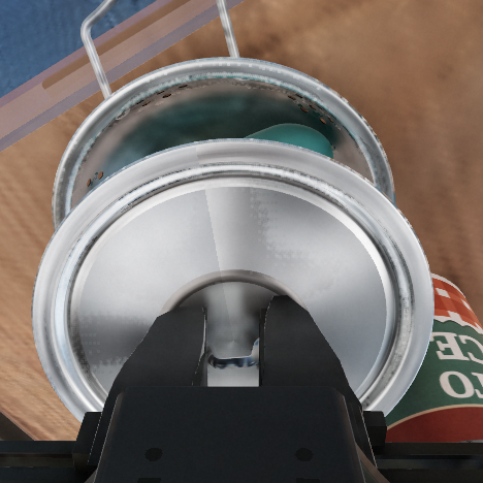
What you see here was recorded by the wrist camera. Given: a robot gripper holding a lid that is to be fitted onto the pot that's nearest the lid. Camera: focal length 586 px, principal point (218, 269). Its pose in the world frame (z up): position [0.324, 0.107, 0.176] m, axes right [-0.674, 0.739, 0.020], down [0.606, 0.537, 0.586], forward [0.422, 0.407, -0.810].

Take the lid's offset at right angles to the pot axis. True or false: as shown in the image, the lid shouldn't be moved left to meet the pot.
False
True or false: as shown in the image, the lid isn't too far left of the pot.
True
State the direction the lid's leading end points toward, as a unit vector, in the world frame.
[0.10, 0.09, -0.99]
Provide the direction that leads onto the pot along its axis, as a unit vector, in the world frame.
[0.00, 0.00, -1.00]
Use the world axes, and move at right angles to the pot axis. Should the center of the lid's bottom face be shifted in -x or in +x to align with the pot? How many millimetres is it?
5 mm -x
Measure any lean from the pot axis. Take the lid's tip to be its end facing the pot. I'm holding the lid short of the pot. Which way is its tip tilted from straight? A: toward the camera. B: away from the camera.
B
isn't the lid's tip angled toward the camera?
no
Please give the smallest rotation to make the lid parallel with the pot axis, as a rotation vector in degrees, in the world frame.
[-5, 6, 0]
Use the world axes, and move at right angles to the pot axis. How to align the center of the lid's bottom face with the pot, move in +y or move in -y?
-y
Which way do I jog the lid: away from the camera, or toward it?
toward
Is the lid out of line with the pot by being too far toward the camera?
No
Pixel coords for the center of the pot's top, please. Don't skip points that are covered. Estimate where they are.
(224, 232)
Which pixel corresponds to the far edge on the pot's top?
(231, 355)
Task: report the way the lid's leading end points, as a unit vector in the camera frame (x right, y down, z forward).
[-0.02, -0.47, 0.88]
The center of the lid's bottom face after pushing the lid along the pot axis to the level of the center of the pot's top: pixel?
(228, 254)
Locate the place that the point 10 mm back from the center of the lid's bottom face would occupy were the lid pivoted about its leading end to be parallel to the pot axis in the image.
(234, 357)
